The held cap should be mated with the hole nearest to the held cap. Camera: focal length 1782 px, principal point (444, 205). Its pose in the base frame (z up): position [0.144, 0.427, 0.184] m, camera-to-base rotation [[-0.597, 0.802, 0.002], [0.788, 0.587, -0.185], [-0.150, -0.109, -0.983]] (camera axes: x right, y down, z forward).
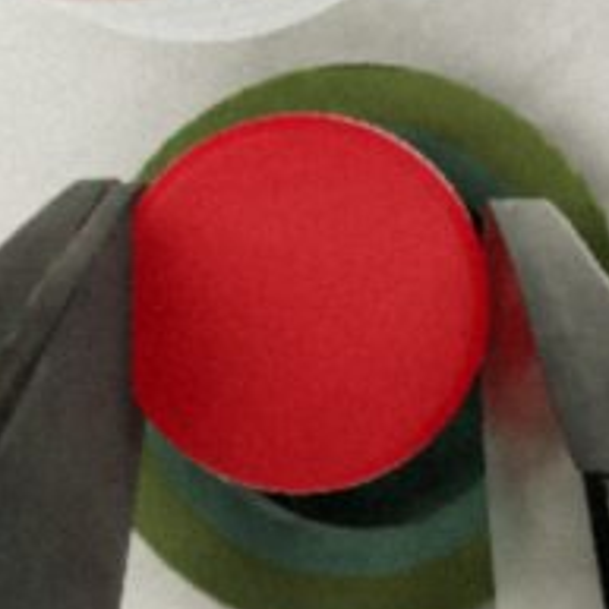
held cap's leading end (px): (305, 293)
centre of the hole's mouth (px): (348, 346)
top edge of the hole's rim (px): (349, 163)
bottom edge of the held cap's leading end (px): (305, 473)
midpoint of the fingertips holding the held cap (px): (298, 178)
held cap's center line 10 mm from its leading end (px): (299, 304)
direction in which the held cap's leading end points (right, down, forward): [-0.03, -0.04, 1.00]
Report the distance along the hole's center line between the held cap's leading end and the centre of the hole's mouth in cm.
Can't tell exactly when looking along the axis: about 0.2 to 1.9 cm. A look from the side would help.
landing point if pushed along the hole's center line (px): (335, 301)
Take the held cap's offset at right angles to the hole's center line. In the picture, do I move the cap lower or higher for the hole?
Move it lower in the picture.
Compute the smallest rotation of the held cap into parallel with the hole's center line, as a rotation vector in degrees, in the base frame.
[13, 0, 0]
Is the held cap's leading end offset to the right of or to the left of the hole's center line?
left
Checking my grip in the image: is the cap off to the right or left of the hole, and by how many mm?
Left, 1 mm
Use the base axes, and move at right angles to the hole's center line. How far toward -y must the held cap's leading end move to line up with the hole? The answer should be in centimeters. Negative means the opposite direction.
-0.4
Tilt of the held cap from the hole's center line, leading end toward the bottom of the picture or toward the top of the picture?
up
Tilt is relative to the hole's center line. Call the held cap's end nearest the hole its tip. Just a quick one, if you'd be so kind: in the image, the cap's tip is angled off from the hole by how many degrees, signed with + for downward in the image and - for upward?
-8.4°
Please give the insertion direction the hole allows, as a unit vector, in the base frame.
[0.00, 0.00, -1.00]
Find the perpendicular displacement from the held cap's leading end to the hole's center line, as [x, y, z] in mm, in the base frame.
[2.6, 3.5, 0.0]
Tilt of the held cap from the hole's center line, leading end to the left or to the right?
left
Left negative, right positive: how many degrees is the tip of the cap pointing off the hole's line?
-10.3°
